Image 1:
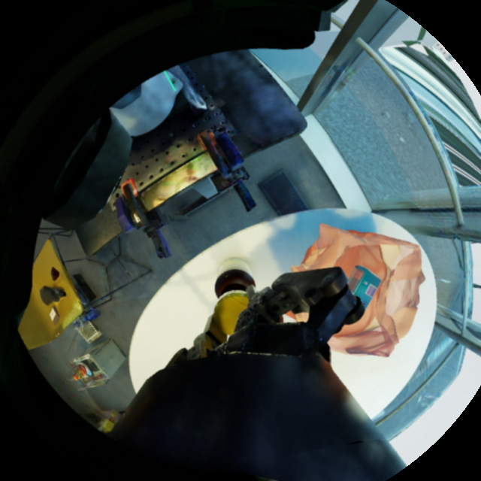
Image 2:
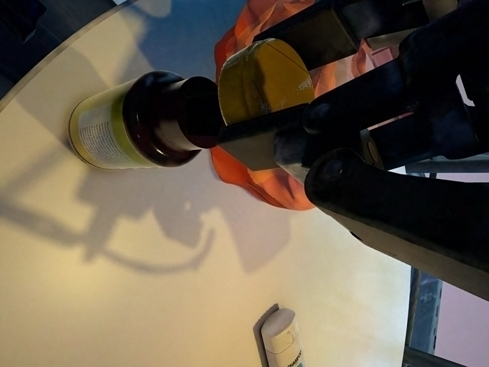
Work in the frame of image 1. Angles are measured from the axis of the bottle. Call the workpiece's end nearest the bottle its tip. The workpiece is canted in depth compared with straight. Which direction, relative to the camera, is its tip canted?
Away from the camera
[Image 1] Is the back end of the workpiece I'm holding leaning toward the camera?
Yes.
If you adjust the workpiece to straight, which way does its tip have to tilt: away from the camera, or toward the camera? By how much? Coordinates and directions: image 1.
Toward the camera, 6 degrees
